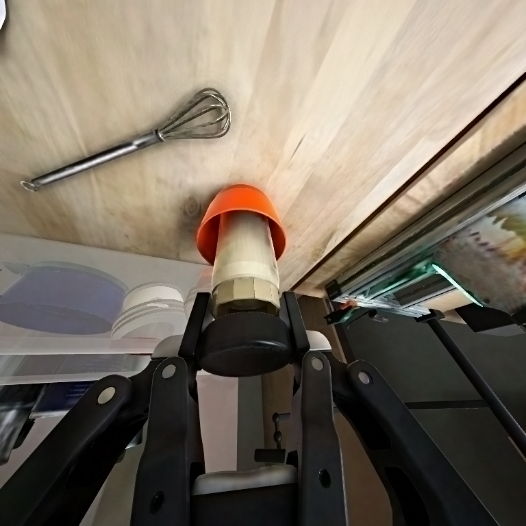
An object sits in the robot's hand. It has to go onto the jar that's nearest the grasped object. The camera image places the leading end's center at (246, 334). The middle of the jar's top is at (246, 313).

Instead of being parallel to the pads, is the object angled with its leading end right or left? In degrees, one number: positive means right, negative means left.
0
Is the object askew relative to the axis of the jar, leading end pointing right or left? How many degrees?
Right, 1°
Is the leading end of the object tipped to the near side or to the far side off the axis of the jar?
Far side
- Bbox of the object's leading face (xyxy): [203, 311, 287, 350]
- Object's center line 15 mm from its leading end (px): (246, 363)
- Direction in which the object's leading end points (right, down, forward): [-0.07, -0.66, 0.75]
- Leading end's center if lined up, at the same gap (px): (246, 333)
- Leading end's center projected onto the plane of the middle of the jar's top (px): (246, 315)
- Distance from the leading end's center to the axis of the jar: 0.002 m
